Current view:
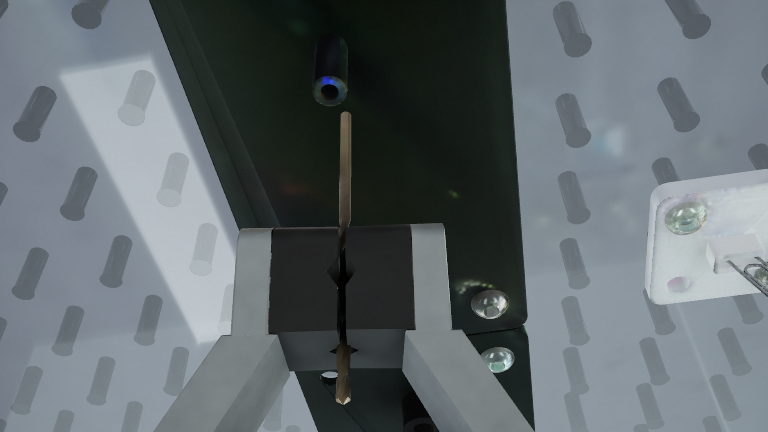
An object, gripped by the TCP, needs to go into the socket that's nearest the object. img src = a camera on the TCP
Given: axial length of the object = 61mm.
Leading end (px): (345, 114)
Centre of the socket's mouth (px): (329, 92)
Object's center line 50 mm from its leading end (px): (343, 334)
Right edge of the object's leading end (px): (351, 115)
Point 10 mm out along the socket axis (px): (328, 122)
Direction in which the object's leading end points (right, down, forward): [-0.03, -0.72, 0.69]
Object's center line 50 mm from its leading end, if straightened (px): (343, 318)
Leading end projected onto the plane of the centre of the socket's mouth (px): (346, 93)
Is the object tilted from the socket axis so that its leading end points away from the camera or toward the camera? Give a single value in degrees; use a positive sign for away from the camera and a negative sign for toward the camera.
-4
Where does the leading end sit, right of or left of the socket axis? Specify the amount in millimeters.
Right, 3 mm
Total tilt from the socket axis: 4 degrees
